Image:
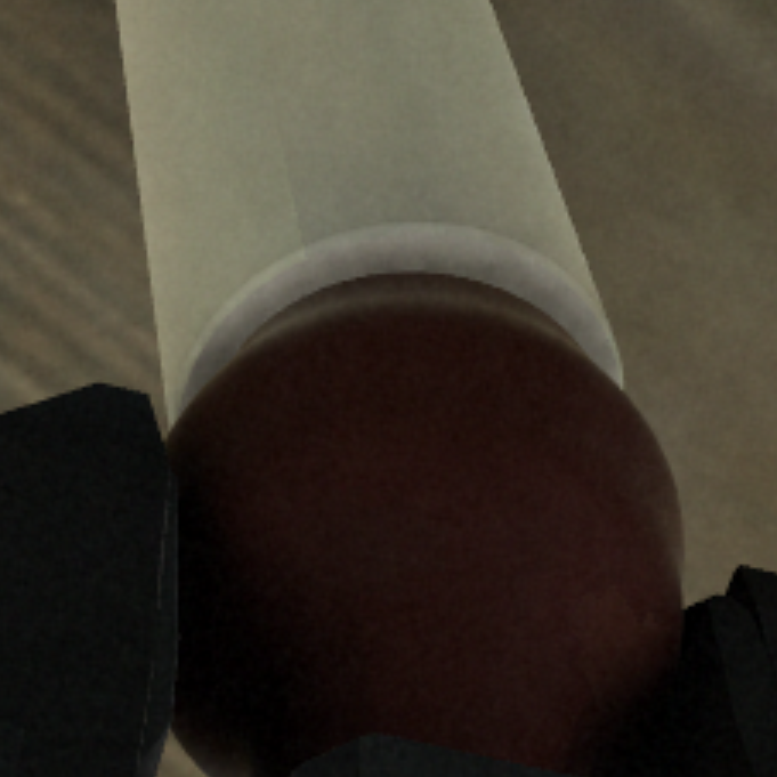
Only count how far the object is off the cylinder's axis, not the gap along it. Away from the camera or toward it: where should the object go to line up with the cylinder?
Away from it
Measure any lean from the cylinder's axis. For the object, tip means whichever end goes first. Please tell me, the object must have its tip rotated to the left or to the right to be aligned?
To the left.
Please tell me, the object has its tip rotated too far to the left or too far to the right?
Too far to the right.
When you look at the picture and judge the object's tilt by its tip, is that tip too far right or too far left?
The tip is too far right.
